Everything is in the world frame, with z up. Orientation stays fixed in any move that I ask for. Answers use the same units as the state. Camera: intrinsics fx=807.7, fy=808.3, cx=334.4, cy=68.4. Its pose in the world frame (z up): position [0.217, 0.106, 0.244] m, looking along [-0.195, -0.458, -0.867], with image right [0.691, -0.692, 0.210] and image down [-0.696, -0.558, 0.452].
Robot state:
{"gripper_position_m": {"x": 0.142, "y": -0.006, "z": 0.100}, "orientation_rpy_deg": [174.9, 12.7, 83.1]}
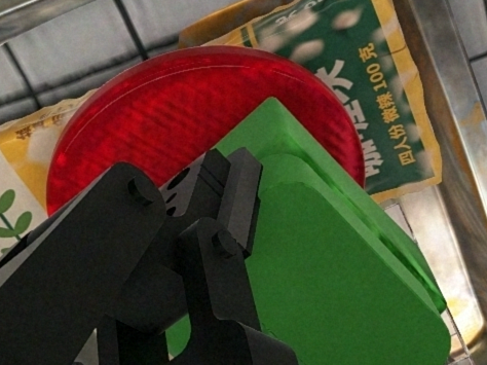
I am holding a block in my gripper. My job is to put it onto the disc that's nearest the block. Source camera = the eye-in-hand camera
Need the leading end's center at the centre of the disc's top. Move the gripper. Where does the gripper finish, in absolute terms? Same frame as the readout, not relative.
{"x": 0.131, "y": 0.002, "z": 0.072}
